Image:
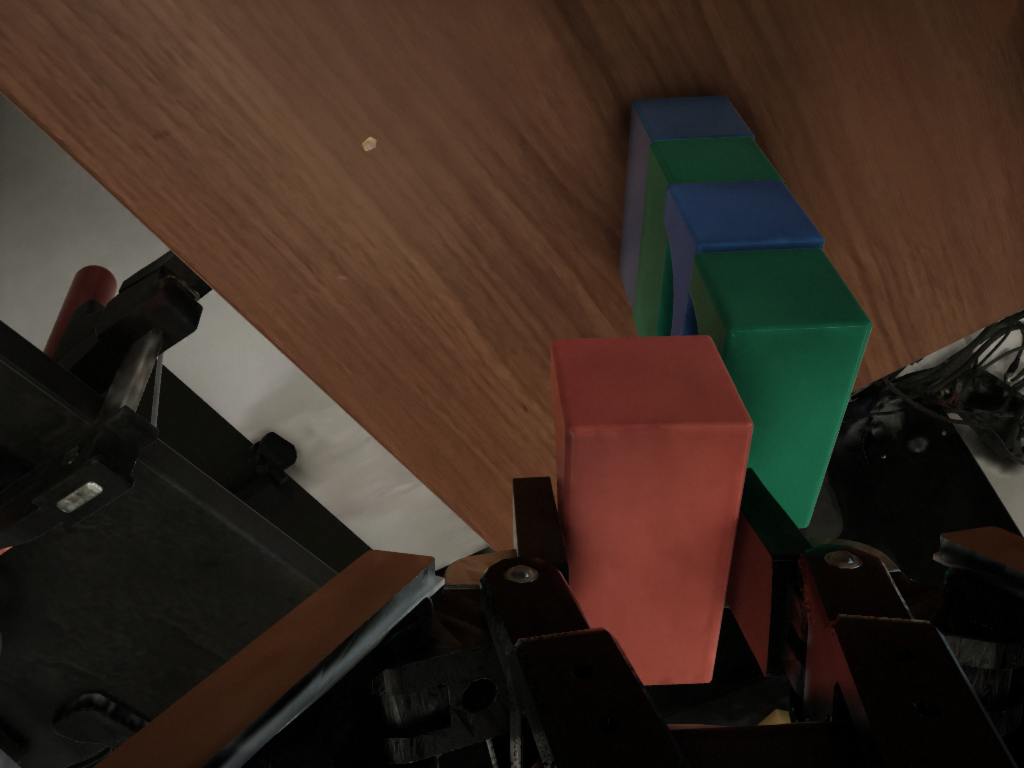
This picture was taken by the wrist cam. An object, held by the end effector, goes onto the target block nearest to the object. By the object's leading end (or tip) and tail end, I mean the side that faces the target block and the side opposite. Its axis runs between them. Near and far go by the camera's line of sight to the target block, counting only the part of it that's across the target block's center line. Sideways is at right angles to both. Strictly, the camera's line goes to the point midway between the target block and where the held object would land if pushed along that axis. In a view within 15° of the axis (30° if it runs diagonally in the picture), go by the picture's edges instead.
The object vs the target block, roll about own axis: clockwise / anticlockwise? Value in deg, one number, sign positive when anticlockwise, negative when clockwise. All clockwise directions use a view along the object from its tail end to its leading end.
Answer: 0
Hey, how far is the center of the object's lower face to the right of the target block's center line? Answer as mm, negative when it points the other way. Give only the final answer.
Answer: -30.7
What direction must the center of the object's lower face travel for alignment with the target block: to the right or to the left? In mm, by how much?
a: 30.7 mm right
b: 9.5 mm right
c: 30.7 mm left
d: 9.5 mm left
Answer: a
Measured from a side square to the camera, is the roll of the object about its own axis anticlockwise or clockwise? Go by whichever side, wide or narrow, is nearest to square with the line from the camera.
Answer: clockwise
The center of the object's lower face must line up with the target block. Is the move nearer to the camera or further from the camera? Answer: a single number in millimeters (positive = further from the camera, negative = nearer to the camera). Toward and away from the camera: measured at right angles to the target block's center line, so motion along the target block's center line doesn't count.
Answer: 16.6
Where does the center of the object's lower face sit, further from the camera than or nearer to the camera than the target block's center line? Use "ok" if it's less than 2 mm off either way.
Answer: nearer
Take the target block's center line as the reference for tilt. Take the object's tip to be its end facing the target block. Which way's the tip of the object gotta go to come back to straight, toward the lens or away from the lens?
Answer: Toward
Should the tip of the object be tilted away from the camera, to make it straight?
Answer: No
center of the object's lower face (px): (621, 467)
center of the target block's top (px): (773, 441)
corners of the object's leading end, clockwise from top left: (550, 336), (711, 332), (681, 575), (547, 579)
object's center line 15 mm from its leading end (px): (633, 516)
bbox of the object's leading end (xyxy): [547, 332, 711, 579]
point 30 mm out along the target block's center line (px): (824, 551)
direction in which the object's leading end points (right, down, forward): [-0.04, -0.52, 0.85]
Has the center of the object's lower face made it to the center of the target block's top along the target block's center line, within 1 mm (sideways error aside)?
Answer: no
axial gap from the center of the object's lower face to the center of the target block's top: 8.8 mm
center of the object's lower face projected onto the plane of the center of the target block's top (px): (614, 436)
